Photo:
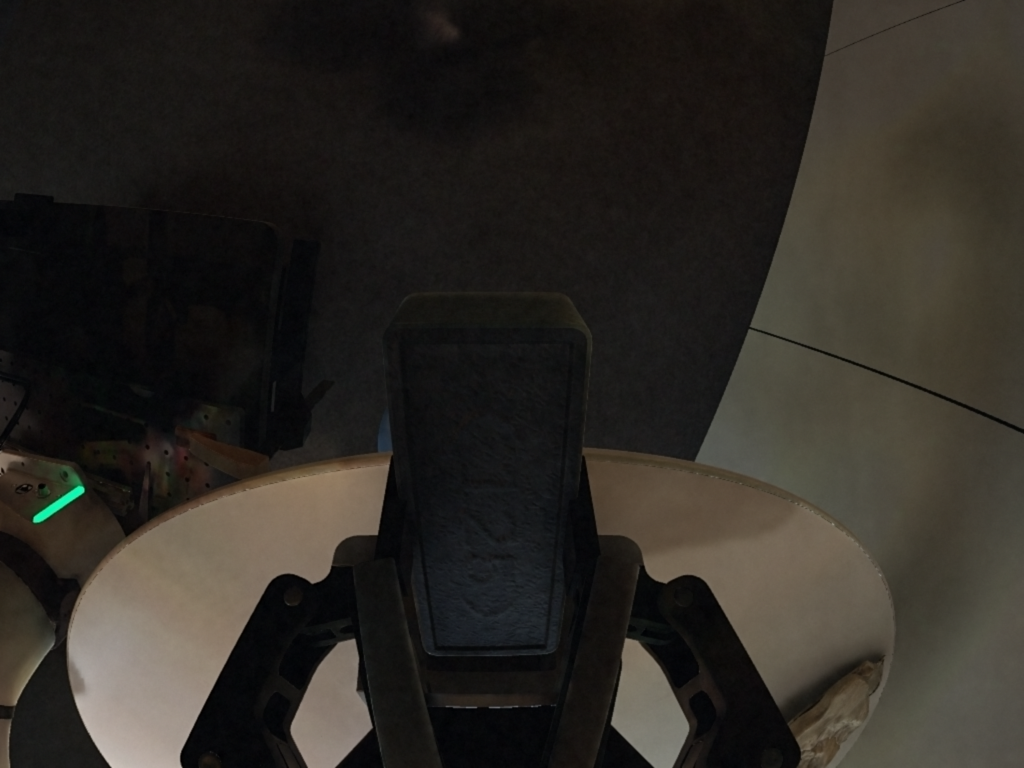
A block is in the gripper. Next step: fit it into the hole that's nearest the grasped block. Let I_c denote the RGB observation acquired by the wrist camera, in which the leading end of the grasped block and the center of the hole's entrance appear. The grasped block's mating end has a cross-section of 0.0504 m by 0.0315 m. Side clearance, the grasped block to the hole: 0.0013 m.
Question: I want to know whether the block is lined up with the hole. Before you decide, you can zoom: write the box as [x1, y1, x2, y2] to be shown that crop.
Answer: [230, 150, 760, 680]
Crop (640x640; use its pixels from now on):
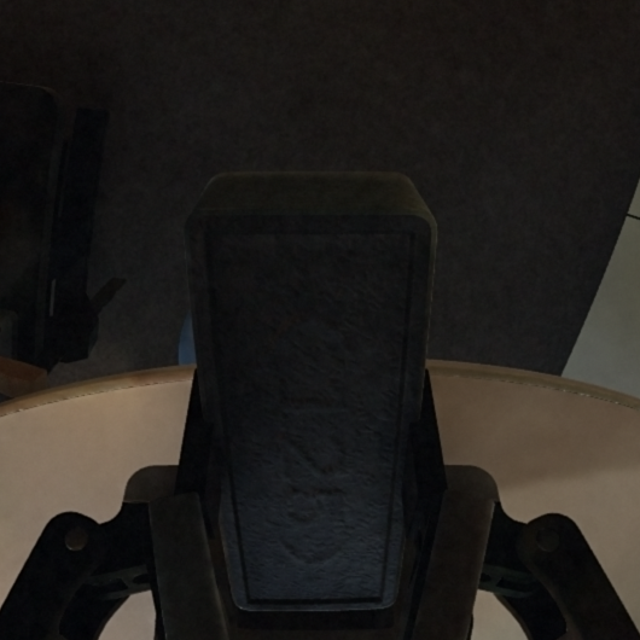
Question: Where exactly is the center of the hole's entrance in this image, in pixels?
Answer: (313,583)
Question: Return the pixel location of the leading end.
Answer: (314,574)
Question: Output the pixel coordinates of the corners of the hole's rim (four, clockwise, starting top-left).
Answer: (236,537), (386,539), (395,628), (233,628)
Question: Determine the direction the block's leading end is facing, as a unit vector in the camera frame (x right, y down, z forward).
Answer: [-0.02, 0.91, 0.42]
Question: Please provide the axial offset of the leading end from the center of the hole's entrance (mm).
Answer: 8
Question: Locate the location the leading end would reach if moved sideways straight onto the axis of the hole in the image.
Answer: (315,575)
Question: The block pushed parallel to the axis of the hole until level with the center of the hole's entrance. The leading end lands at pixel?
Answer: (312,583)
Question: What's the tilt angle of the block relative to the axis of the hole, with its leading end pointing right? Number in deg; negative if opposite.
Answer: 8
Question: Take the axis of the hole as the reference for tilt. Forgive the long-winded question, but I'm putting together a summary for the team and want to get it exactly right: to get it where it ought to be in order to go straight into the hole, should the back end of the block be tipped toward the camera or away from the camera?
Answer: Toward
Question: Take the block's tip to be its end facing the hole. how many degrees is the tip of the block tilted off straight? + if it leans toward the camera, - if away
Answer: +15°
